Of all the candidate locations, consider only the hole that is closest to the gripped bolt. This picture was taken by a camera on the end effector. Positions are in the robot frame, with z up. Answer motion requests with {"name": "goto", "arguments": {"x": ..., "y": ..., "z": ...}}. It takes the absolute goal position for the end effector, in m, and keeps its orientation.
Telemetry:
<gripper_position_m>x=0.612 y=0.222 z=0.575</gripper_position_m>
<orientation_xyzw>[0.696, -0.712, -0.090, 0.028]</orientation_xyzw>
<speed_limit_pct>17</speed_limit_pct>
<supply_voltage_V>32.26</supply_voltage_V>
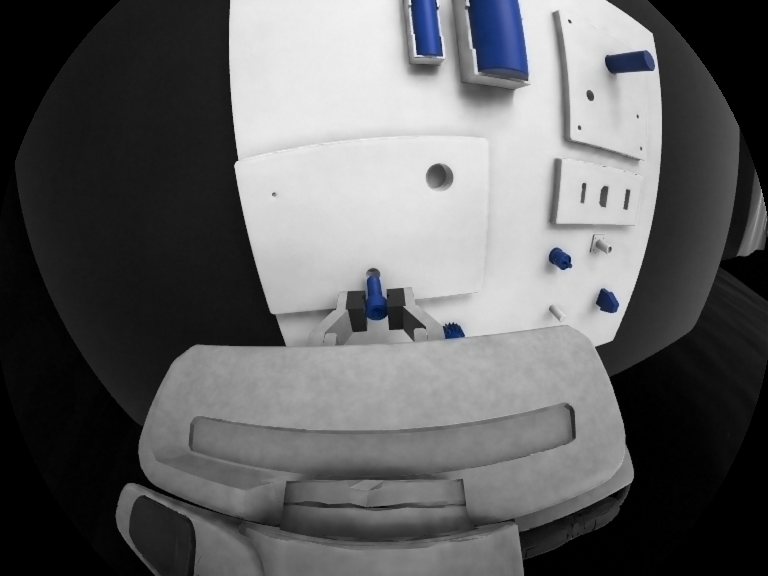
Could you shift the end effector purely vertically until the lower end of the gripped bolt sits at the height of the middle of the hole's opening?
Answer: {"name": "goto", "arguments": {"x": 0.612, "y": 0.222, "z": 0.570}}

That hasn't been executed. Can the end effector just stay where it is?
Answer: {"name": "goto", "arguments": {"x": 0.612, "y": 0.222, "z": 0.575}}

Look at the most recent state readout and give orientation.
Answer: [0.696, -0.712, -0.090, 0.028]
